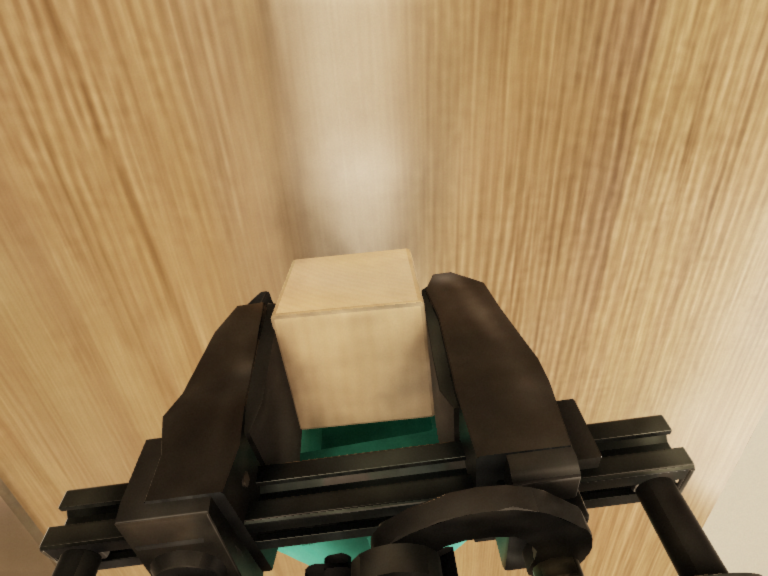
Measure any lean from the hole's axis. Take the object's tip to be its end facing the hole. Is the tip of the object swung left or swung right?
It's swung left.

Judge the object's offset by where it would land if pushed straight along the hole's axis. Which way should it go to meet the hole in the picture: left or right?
Left

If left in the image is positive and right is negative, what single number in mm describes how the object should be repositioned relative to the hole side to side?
+1.7 mm

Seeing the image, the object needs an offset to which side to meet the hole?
The left

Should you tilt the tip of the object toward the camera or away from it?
away

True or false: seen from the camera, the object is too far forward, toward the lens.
True

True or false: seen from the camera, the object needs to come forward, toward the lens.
False

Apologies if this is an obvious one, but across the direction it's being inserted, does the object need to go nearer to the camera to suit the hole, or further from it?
further
